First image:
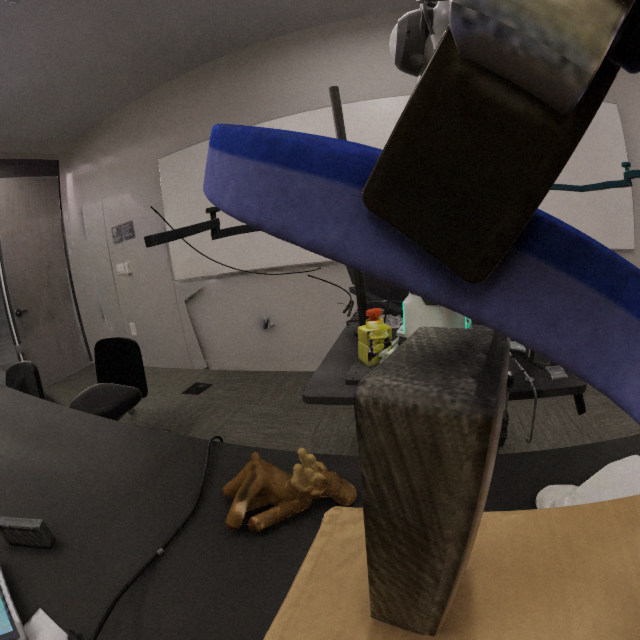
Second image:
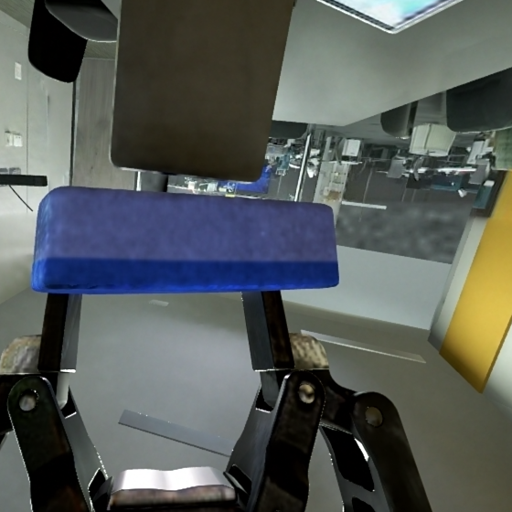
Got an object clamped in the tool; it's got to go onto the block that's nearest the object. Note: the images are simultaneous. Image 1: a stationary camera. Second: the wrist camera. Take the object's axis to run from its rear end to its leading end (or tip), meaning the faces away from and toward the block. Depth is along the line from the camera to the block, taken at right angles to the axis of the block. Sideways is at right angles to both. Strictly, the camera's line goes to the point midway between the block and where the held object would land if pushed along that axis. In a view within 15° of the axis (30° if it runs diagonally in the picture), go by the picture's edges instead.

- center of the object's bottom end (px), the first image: x=444, y=256
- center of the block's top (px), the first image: x=447, y=351
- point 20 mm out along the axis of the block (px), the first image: x=445, y=276
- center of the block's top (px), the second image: x=180, y=174
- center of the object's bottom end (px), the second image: x=167, y=238
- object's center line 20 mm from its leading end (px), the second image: x=167, y=291
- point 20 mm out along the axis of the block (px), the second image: x=173, y=227
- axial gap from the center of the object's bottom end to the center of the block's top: 24.6 mm
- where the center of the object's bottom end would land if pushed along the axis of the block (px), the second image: x=174, y=173
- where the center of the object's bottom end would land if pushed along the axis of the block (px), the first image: x=447, y=348
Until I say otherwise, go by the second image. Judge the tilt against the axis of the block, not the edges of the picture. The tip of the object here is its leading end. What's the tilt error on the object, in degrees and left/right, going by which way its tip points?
7.0° left
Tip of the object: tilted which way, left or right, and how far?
7.0° to the left
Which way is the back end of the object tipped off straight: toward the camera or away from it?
The back end is tipped toward the camera.
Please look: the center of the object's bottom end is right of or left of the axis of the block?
left
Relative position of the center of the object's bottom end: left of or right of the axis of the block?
left
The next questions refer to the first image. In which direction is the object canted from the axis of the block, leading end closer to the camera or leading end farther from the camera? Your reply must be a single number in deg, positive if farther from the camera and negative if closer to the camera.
10.2
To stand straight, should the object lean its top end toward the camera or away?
away
